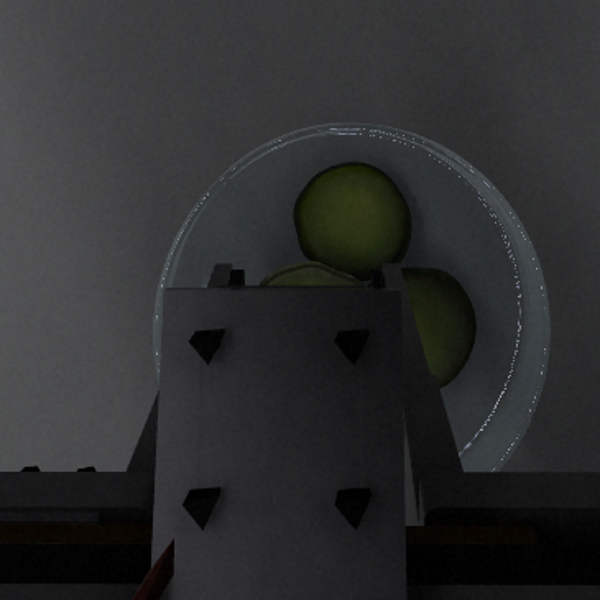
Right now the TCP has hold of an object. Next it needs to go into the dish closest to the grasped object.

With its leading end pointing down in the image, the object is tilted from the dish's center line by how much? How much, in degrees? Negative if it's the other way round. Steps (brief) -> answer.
Leading end at (307, 324)
10 mm back along its center line: (306, 335)
If it were straight, that would be at (308, 336)
The difference has a component of 0.9 px up in the image
At about 4.59 px/mm, that's 0.9 / 4.59 = 0.2 mm
Its tail end leans asin(0.2 / 10) = 1° that way, so its leading end points down in the image
=> 1
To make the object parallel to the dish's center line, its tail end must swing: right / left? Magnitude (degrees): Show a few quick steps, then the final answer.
Leading end at (307, 324)
10 mm back along its center line: (306, 335)
If it were straight, that would be at (308, 336)
The difference has a component of 2.7 px left
At about 4.37 px/mm, that's 2.7 / 4.37 = 0.6 mm
Its tail end leans asin(0.6 / 10) = 3° that way, so its leading end points right
=> Right, 3°
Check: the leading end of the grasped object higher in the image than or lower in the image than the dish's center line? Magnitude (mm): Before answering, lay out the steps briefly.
Leading end at (307, 324), dish at (354, 326)
Gap along the axis ≈ 2.3 mm
Pushed straight in, it lands at (307, 322)
Its miss has a component of 4.6 px up in the image
Scale that way ≈ 4.28 px/mm
Offset = 4.6 / 4.28 = 1.1 mm
=> Higher, 1.1 mm
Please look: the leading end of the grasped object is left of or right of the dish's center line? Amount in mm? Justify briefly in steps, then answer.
Leading end at (307, 324), dish at (354, 326)
Gap along the axis ≈ 2.3 mm
Pushed straight in, it lands at (307, 322)
Its miss has a component of 47.8 px left
Scale that way ≈ 4.08 px/mm
Offset = 47.8 / 4.08 = 11.7 mm
=> Left, 11.7 mm
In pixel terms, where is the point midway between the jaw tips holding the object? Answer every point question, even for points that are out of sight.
(307, 291)
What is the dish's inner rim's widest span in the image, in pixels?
404 px
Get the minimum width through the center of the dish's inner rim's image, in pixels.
382 px
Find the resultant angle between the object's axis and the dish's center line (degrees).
4°
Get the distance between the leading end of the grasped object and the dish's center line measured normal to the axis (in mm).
11.8 mm
